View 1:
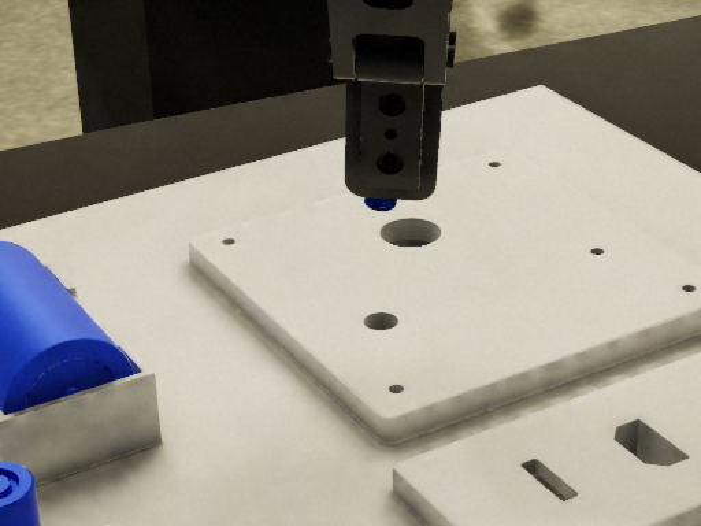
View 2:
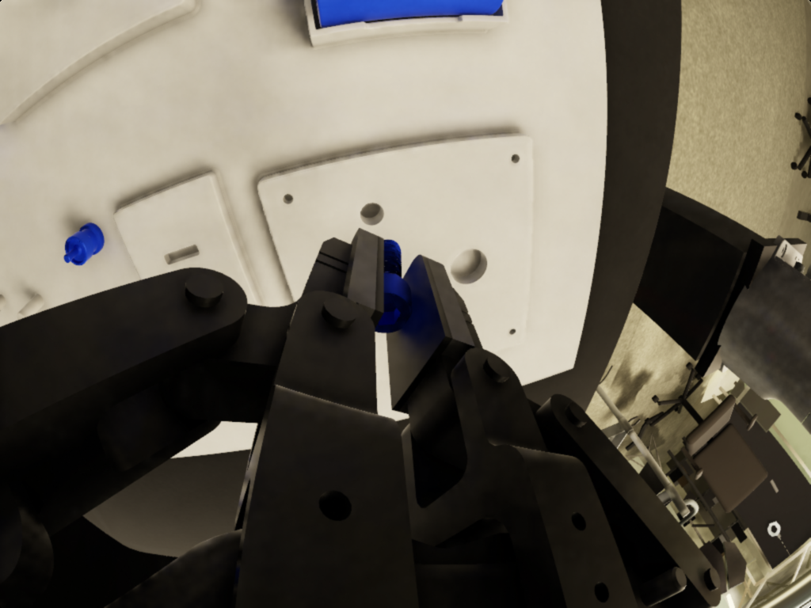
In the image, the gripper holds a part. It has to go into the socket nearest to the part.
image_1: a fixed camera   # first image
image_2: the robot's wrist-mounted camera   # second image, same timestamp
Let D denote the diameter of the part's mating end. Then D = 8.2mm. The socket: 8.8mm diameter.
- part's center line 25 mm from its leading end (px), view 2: [385, 304]

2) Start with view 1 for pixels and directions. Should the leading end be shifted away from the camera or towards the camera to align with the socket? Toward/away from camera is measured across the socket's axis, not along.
towards

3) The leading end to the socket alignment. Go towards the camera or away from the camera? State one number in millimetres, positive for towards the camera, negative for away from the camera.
0.9
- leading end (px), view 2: [387, 251]
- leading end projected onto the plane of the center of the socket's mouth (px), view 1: [382, 319]
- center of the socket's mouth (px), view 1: [380, 321]
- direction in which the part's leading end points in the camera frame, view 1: [-0.14, 0.80, 0.58]
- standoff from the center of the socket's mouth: 33.7 mm
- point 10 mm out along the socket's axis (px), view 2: [375, 222]
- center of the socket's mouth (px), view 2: [371, 214]

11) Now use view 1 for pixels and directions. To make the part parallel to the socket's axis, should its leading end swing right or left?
right

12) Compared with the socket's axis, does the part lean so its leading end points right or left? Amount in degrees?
left, 9.8°
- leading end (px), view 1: [380, 202]
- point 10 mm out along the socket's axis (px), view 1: [380, 287]
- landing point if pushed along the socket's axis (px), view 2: [373, 216]

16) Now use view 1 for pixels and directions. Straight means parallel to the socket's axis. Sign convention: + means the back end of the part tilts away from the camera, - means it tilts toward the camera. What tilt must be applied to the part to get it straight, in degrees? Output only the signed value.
+7.5
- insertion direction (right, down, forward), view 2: [-0.20, -0.54, 0.82]
